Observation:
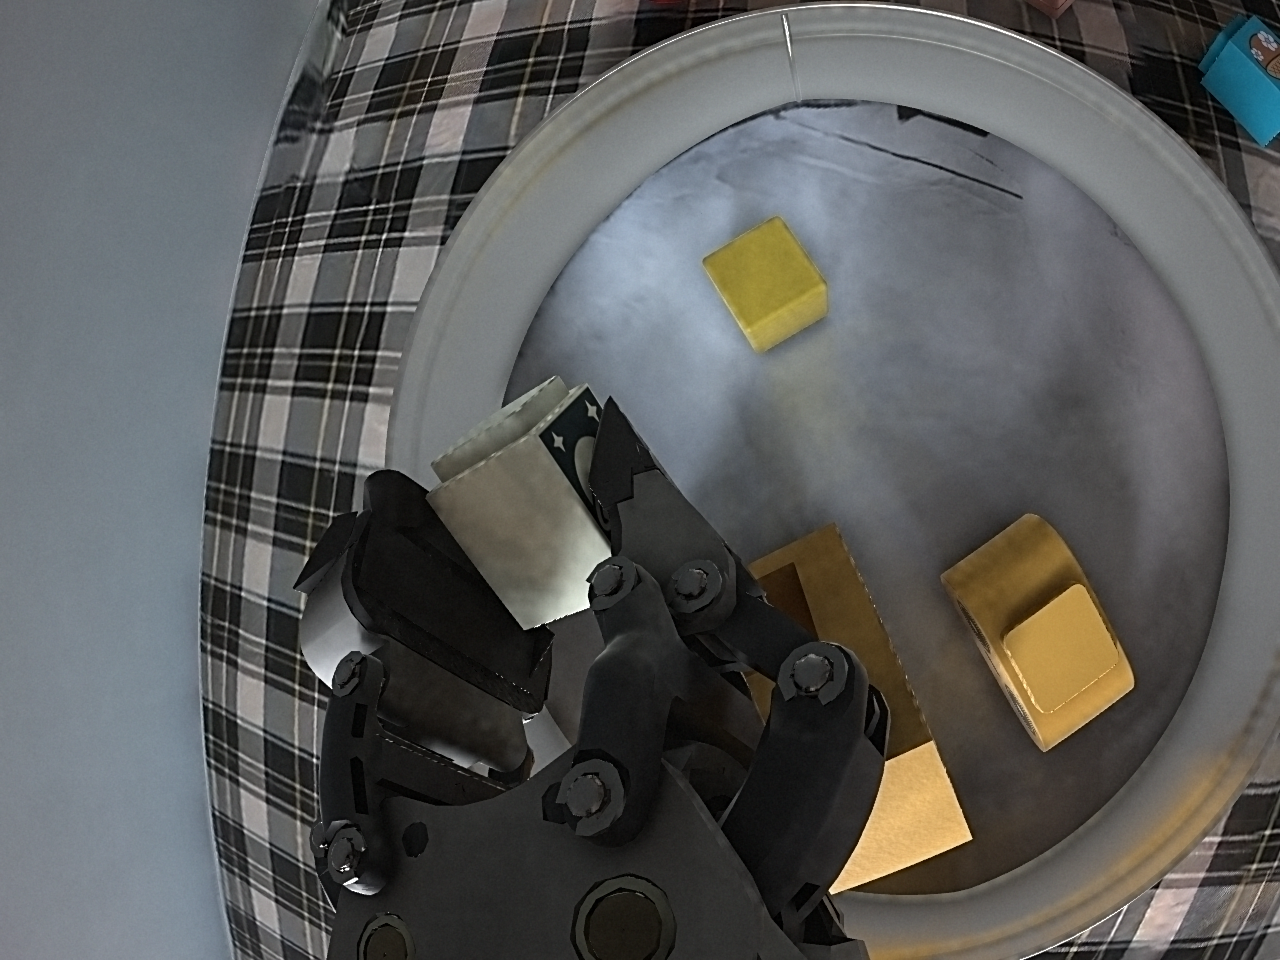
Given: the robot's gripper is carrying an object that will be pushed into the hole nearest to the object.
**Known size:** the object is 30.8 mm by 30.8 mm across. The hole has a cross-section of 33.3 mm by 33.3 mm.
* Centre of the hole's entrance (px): (743, 628)
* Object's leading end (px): (599, 570)
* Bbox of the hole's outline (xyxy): [681, 561, 820, 702]
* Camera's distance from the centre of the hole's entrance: 15.8 cm
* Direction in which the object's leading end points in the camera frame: [0.52, 0.81, 0.26]
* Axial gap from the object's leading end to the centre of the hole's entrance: 32.3 mm
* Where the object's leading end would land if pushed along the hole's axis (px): (670, 664)
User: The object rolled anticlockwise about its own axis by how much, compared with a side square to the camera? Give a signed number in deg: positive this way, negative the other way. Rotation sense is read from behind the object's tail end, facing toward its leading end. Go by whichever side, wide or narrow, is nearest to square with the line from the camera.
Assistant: -34
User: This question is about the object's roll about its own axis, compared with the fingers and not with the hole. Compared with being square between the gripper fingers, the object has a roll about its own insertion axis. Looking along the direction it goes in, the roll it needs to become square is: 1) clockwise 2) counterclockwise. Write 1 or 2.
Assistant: 2
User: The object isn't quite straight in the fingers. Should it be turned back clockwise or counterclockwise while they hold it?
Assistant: It should be turned back counterclockwise, 10 degrees.
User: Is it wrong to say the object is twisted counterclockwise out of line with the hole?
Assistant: Yes
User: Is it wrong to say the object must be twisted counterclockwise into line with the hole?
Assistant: No
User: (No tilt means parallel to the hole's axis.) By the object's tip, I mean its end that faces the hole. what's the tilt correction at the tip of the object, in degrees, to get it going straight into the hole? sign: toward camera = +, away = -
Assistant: -6°
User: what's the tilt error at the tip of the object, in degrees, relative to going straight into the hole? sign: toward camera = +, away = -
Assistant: +6°
